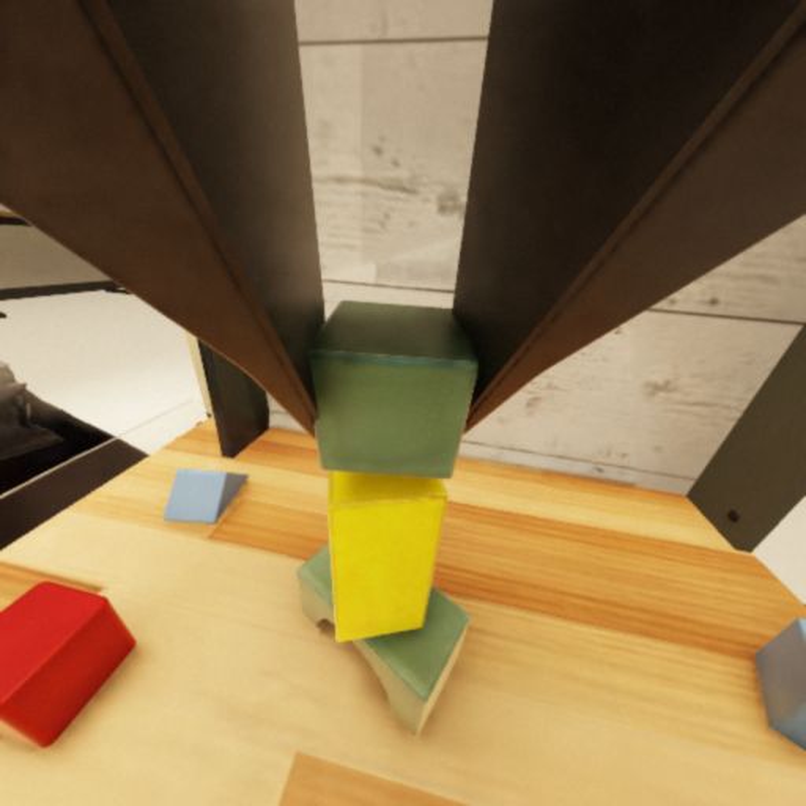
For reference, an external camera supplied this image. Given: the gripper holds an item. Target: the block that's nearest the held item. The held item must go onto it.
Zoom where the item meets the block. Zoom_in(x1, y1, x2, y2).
zoom_in(230, 290, 520, 580)
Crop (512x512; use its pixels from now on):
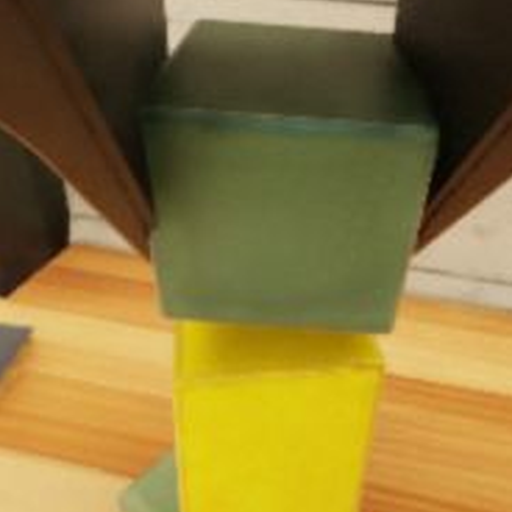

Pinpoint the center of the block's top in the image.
(270, 302)

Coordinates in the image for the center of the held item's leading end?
(284, 254)

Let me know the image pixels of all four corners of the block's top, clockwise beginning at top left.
(178, 254), (338, 247), (388, 362), (171, 382)

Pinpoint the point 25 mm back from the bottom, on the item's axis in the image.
(293, 95)

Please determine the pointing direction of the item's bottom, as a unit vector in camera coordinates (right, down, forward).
[-0.07, 0.81, 0.58]

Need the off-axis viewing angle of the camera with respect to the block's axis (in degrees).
51°

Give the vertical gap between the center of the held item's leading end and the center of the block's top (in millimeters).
8.8 mm

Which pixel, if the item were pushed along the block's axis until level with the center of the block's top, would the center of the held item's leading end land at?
(281, 302)

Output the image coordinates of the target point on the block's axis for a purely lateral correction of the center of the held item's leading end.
(272, 254)

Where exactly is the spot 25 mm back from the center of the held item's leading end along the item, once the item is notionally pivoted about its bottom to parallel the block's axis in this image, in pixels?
(293, 85)

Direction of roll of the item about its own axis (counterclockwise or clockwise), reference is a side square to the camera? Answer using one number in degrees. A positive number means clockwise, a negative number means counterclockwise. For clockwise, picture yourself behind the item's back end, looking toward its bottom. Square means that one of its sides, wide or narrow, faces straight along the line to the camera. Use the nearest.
+2

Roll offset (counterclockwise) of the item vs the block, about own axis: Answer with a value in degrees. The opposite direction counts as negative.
-12

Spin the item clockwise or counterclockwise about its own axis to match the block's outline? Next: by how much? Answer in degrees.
Counterclockwise, 12°

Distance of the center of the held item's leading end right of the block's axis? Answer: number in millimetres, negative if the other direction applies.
+1.7

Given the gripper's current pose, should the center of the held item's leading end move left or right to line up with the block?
Left

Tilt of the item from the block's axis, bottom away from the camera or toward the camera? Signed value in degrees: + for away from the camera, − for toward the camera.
+8
